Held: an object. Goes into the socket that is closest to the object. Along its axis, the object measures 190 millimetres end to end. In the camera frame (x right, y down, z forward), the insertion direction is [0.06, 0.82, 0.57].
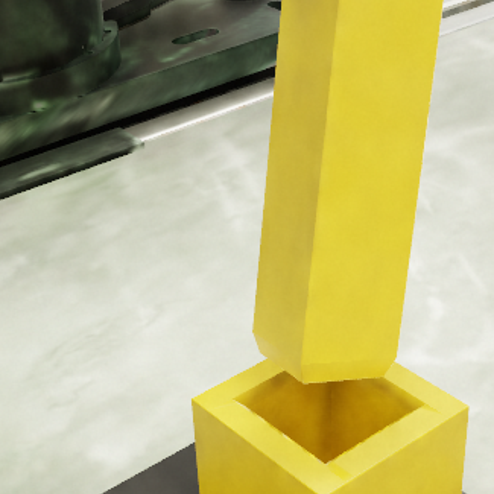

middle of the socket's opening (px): [328, 401]
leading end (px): [321, 365]
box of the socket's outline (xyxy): [237, 348, 420, 462]
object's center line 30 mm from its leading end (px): [346, 134]
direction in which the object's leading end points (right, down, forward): [-0.08, 0.95, 0.29]
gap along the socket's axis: 4 mm
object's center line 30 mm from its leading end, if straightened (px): [319, 156]
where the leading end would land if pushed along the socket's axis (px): [321, 392]

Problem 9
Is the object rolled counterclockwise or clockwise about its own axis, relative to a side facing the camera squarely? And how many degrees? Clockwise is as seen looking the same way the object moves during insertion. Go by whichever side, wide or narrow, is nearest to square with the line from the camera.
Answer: counterclockwise, 31.5 deg

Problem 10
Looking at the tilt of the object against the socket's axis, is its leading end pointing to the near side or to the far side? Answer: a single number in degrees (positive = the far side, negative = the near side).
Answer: -18.6

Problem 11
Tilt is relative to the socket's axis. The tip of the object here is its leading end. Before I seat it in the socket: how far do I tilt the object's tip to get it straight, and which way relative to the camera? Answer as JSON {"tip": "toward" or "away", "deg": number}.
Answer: {"tip": "away", "deg": 18.6}

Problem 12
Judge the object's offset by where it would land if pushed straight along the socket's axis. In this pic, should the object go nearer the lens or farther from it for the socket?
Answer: Nearer

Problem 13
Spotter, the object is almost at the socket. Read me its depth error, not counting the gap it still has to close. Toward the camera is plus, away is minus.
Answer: -2 mm

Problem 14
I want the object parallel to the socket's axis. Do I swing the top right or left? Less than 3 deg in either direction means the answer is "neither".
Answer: left

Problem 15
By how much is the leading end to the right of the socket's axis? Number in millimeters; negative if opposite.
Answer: -1

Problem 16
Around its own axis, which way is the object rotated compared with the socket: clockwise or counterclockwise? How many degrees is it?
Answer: clockwise, 14.0 deg
